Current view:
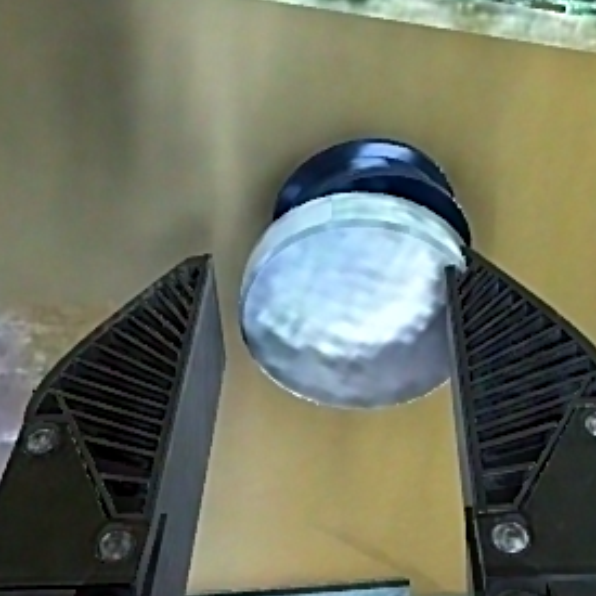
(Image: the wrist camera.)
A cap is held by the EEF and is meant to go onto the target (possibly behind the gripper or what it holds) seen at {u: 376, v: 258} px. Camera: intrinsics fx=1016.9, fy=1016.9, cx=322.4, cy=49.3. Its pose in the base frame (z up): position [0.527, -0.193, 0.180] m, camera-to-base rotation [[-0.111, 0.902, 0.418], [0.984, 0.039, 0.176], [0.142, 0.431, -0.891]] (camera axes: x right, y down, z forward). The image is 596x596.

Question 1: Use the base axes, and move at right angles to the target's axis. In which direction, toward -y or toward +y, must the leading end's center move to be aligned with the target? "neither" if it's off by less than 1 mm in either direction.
+y

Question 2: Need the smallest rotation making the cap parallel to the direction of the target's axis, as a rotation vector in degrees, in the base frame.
[-9, -1, 0]
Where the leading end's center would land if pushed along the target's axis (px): (352,261)

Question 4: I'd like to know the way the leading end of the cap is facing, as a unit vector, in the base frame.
[-0.03, 0.16, -0.99]
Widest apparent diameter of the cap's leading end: 234 px
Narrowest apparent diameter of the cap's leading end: 185 px

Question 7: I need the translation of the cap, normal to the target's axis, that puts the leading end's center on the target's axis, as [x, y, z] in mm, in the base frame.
[-0.8, 4.9, 0.0]
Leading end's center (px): (360,290)
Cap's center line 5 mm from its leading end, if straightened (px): (364,306)

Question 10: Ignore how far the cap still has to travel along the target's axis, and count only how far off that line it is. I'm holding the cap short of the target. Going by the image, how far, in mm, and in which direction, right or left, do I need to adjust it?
5 mm, right

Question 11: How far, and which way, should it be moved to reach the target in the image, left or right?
5 mm right
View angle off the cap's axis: 40°

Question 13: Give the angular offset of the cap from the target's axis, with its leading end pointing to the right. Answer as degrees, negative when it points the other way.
9
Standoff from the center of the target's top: 9 mm
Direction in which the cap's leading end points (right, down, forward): [0.02, -0.44, 0.90]
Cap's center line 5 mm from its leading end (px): (360,307)
